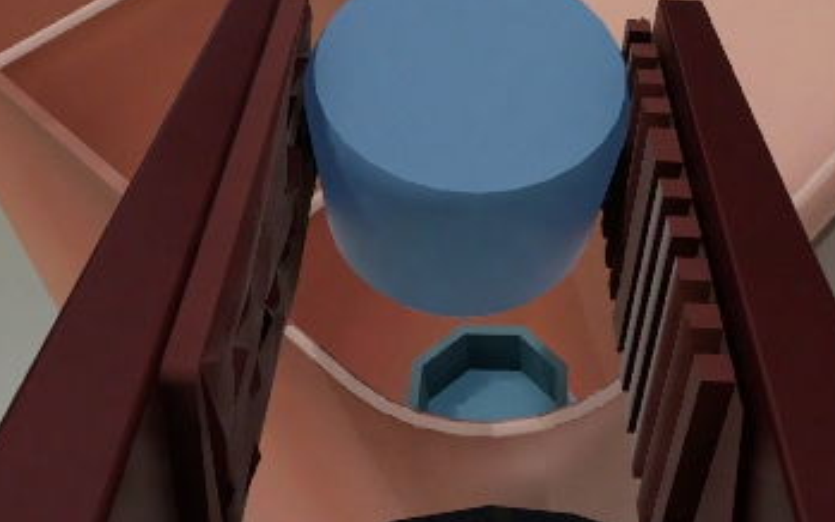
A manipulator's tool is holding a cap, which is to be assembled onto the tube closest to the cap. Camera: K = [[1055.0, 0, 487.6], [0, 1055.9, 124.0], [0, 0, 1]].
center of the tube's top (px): (487, 391)
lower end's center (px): (460, 210)
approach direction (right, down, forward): [0.06, 0.72, 0.69]
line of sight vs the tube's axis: 33°
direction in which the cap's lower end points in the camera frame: [-0.06, 0.64, 0.77]
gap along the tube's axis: 33.3 mm
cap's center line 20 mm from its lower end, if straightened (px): (441, 54)
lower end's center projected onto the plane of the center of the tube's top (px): (482, 395)
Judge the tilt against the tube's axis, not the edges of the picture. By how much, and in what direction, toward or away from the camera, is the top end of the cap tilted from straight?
8° toward the camera
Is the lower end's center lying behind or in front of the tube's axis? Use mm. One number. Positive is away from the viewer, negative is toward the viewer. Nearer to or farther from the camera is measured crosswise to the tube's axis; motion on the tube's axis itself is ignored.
-0.5
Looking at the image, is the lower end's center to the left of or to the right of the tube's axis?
left
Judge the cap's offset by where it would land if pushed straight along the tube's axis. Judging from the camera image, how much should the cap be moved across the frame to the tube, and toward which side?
0.6 mm toward the right
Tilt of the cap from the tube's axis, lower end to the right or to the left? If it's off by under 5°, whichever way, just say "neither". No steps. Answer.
left
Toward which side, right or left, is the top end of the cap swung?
right
